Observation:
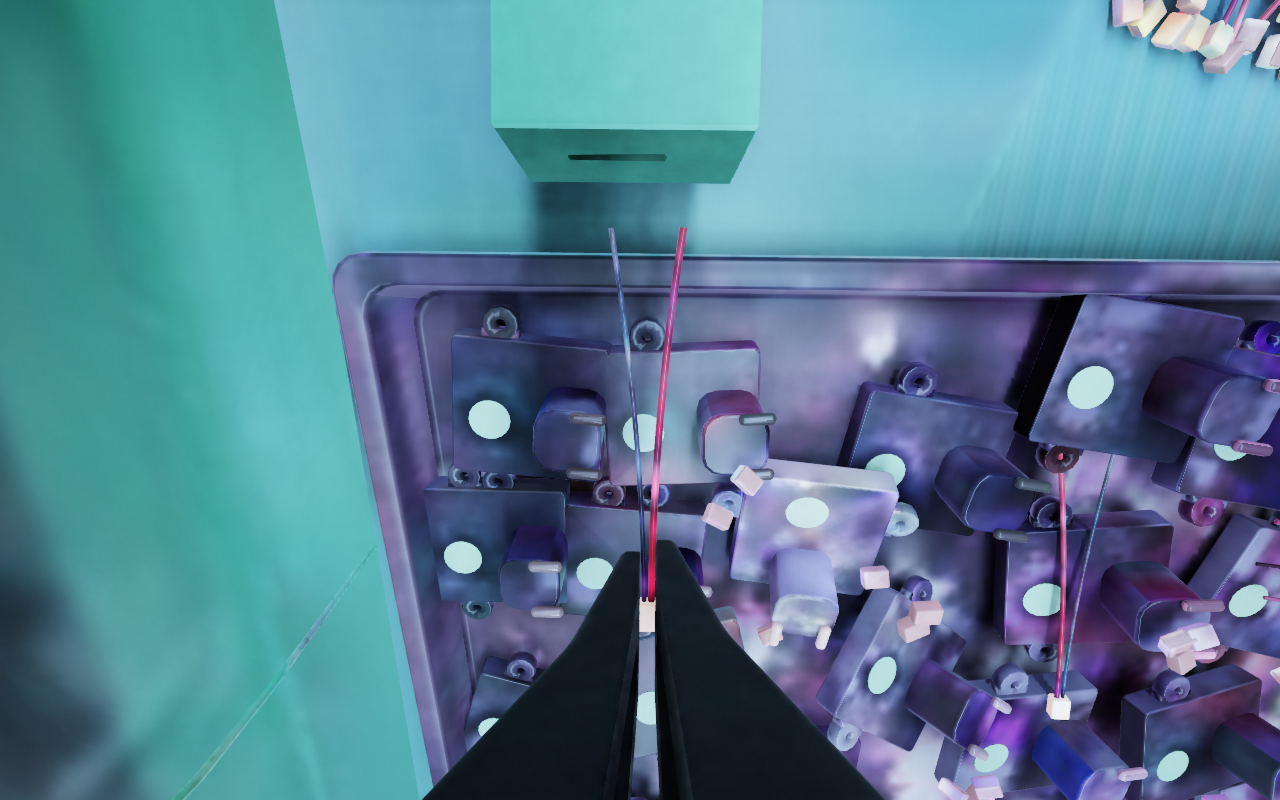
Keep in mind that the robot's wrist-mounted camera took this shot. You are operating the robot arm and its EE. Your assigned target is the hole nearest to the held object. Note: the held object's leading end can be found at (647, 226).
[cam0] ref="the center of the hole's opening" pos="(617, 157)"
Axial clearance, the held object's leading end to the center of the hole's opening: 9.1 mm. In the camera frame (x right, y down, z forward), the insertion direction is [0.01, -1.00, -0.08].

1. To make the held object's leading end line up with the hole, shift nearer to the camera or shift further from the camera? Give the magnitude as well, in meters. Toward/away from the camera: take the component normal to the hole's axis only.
Nearer, 0.0049 m
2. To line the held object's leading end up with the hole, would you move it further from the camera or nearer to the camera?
Nearer
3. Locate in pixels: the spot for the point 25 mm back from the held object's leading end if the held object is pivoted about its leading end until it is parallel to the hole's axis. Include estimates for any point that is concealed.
(645, 383)
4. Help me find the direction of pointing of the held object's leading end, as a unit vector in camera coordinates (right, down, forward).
[0.00, -0.97, -0.25]
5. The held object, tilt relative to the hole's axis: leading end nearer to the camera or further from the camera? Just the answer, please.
Nearer
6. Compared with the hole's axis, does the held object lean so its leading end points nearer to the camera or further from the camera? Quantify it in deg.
Nearer, 10 degrees
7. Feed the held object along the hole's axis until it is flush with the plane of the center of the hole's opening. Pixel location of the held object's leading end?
(648, 167)
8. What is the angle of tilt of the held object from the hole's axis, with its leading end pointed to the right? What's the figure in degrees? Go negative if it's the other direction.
-1
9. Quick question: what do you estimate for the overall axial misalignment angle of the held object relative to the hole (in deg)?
10 degrees
